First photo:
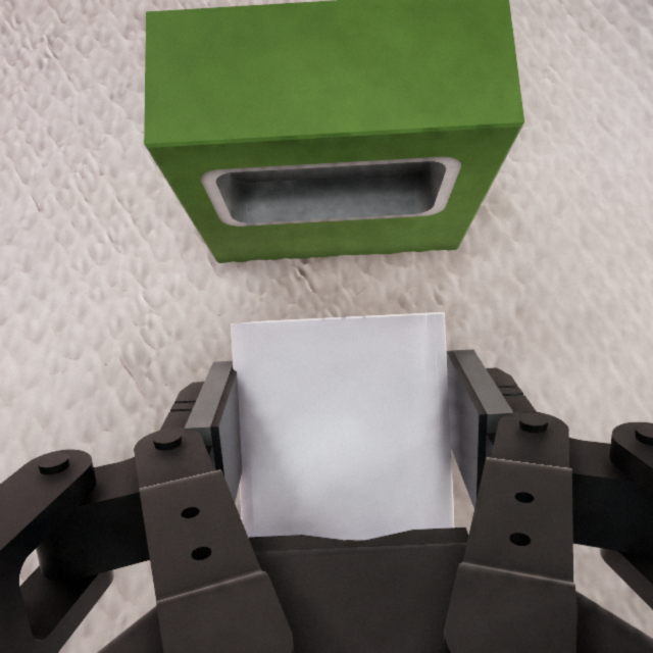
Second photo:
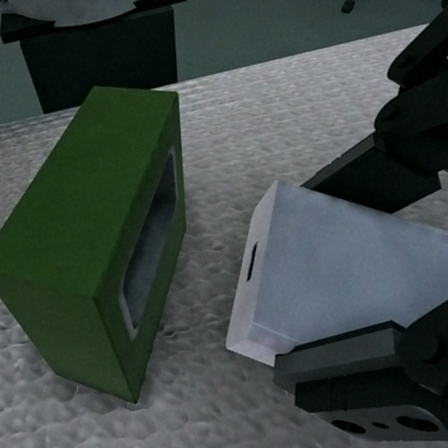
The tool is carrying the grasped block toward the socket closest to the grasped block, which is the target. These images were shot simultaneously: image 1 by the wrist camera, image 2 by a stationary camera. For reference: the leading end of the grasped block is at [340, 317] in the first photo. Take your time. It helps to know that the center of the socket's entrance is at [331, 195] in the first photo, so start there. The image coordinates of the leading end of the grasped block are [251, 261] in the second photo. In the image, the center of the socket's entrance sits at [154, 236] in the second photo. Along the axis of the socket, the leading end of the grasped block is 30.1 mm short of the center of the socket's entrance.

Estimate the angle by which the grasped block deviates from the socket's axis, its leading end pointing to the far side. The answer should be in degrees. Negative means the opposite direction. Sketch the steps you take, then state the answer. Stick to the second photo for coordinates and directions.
If it were straight, the grasped block would be seen about 90° from end-on
It's seen about 102° from end-on
Its tail end leans 102 - 90 = 12° to the far side, so its leading end points to the near side
So: -12
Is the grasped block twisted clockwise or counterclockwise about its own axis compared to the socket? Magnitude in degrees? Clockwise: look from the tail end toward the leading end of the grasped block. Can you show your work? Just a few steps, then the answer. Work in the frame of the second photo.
Across its leading end, its midline runs from [235, 344] to [265, 194]
Matched to the socket, that would run from [240, 340] to [260, 201]
So it's rolled about 10° counterclockwise
So: counterclockwise, 10°
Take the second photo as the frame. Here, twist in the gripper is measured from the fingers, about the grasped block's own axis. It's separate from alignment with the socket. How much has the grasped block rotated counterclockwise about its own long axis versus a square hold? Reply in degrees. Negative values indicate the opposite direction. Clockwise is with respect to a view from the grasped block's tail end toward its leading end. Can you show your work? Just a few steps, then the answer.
Across its leading end, its midline runs from [235, 344] to [265, 194]
Square in the fingers, that would run from [240, 340] to [260, 201]
So it's rolled about 10° counterclockwise
So: 10
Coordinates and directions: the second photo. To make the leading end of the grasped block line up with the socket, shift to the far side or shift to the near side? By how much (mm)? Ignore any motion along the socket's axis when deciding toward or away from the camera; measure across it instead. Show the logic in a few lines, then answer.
The second photo: leading end at [251, 261], socket at [154, 236]
The first photo: leading end at [340, 317], socket at [331, 195]
Let g be the gap along the axis, d the offset away from the second photo's camera, and s the offset downward in the second photo
s ≈ 1.7 mm
In the second photo it looks 30.2 mm out along the axis: 0.97 g + 0.23 d = 30.2
In the first photo it looks 0.6 mm across the axis (right is positive): 0.54 d - 0.84 s = 0.6
Solving: g = 30.2 mm, d = 3.8 mm
So: near side, 3.8 mm
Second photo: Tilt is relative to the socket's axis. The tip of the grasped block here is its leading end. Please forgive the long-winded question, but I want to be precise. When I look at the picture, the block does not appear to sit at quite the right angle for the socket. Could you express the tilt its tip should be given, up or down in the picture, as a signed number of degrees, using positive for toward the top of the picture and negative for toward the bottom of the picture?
-8°
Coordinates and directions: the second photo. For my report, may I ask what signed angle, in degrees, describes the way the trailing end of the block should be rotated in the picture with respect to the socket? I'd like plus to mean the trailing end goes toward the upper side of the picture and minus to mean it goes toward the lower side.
+8°
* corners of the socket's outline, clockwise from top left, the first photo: [211, 173], [449, 160], [431, 213], [234, 224]
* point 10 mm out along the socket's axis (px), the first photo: [333, 233]
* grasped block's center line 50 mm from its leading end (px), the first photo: [351, 522]
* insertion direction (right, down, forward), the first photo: [-0.05, -0.98, 0.22]
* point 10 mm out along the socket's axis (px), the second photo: [185, 242]
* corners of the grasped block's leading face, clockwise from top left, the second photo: [279, 174], [250, 336], [224, 350], [253, 211]
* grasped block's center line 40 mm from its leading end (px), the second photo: [392, 310]
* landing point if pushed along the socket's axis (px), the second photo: [156, 242]
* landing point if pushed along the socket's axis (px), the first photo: [334, 201]
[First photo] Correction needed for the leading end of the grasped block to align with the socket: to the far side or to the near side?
near side
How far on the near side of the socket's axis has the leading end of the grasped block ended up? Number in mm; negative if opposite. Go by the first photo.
-4.1
